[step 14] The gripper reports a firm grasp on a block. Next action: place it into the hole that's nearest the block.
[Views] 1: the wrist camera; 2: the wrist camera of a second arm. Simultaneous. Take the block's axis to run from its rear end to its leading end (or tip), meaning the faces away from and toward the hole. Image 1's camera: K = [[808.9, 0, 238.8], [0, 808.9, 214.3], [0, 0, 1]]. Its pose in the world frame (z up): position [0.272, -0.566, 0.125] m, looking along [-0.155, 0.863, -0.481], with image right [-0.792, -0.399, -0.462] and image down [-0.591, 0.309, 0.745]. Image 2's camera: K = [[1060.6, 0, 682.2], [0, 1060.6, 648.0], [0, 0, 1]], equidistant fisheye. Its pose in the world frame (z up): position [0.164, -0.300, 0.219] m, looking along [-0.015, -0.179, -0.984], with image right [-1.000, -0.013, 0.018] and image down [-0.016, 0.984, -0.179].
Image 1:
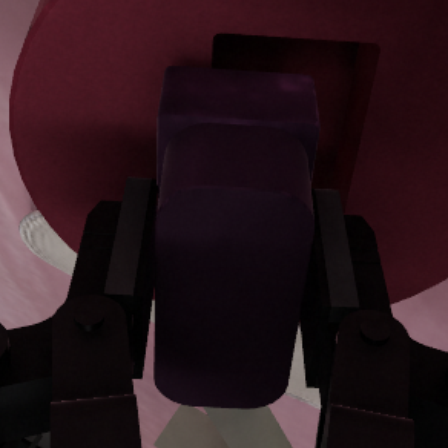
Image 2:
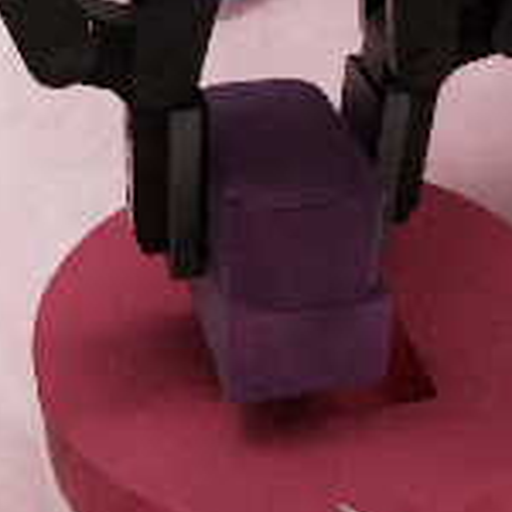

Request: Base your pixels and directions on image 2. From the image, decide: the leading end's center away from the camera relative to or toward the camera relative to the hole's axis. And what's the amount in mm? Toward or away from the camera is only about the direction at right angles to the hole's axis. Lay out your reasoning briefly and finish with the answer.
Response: Image 2: leading end at (271, 304), hole at (315, 309)
Image 1: leading end at (230, 190), hole at (281, 159)
Let g be the gap along the axis, d the offset away from image 2's camera, and s the offset to the right in image 2
s ≈ -9.8 mm
In image 2 it looks 0.4 mm out along the axis: 0.77 g + 0.64 d + 0.02 s = 0.4
In image 1 it looks 6.7 mm out along the axis: 0.65 g - 0.69 d + 0.32 s = 6.7
Solving: g = 7.1 mm, d = -7.6 mm
Final answer: 7.6 mm toward
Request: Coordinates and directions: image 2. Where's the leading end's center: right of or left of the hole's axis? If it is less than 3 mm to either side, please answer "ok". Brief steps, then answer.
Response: Leading end at (271, 304), hole at (315, 309)
Gap along the axis ≈ 7.0 mm
Pushed straight in, it lands at (269, 329)
Its miss has a component of 44.4 px left
Scale that way ≈ 4.53 px/mm
Offset = 44.4 / 4.53 = 9.8 mm
Final answer: left
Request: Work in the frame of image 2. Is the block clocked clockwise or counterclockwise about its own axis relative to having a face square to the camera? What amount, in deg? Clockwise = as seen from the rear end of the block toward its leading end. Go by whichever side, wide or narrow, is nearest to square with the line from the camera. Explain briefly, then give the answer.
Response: Across its leading end, its midline runs from (198, 316) to (341, 294)
Square to the camera, that would run from (197, 305) to (344, 304)
So it's rolled about 15° counterclockwise
Final answer: 15° counterclockwise
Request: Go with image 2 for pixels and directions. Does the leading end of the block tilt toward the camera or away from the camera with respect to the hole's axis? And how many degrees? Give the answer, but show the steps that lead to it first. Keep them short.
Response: If it were straight, the block would be seen about 51° from end-on
It's seen about 57° from end-on
Its rear end leans 57 - 51 = 6° away from the camera, so its leading end points toward the camera
Final answer: 6° toward
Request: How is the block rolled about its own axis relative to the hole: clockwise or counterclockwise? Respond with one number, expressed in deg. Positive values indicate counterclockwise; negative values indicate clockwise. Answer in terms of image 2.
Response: 0
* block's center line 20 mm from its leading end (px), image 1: (228, 247)
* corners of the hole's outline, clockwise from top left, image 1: (212, 32), (381, 43), (334, 258), (201, 251)
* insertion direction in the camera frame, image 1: [0.01, -0.70, 0.71]
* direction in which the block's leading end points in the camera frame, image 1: [0.00, -0.62, 0.78]
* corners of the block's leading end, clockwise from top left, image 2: (174, 243), (305, 225), (387, 379), (230, 407)
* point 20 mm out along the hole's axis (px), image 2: (323, 236)
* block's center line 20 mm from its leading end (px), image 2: (274, 221)
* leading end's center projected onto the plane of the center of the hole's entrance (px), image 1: (230, 170)
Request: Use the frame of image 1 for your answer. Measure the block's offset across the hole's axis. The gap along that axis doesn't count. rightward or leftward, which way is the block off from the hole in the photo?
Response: leftward
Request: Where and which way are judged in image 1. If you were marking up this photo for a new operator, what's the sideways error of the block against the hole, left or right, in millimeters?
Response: Left, 11.9 mm
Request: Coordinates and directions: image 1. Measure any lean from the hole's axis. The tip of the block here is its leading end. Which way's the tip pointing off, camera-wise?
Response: Away from the camera.
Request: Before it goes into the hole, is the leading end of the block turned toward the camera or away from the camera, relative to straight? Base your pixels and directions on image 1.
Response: away
